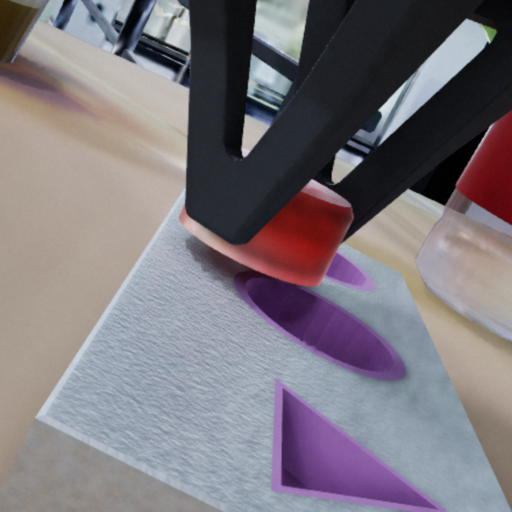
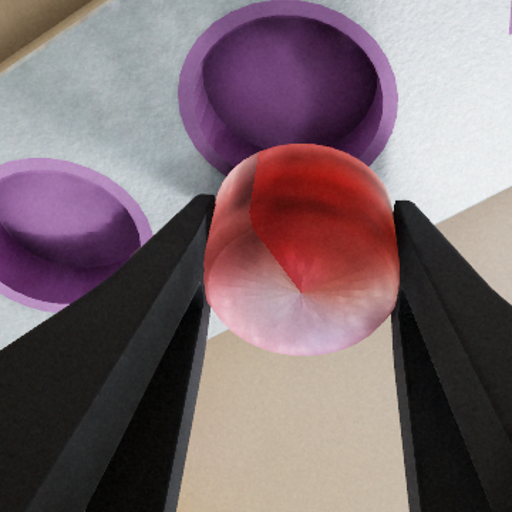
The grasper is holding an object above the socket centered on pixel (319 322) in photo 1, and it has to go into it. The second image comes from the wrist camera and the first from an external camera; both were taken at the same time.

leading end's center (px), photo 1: x=250, y=248
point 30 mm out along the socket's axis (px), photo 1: x=395, y=192
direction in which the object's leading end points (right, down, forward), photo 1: [-0.42, 0.88, 0.21]
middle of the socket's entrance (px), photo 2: x=288, y=104
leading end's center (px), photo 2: x=304, y=217
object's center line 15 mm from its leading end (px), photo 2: x=302, y=282
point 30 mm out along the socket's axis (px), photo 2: x=280, y=215
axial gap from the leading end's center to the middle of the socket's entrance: 4.8 mm
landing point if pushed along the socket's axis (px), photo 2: x=304, y=200
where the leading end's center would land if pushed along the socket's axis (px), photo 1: x=239, y=267

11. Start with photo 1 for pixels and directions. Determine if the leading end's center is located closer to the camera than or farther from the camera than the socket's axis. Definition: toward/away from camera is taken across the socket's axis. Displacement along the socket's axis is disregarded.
farther

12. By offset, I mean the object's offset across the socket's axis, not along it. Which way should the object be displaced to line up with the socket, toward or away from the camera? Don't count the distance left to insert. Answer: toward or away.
toward

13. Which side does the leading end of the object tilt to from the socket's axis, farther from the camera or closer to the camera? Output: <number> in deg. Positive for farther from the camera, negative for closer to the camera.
-2

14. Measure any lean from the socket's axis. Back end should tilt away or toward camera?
toward
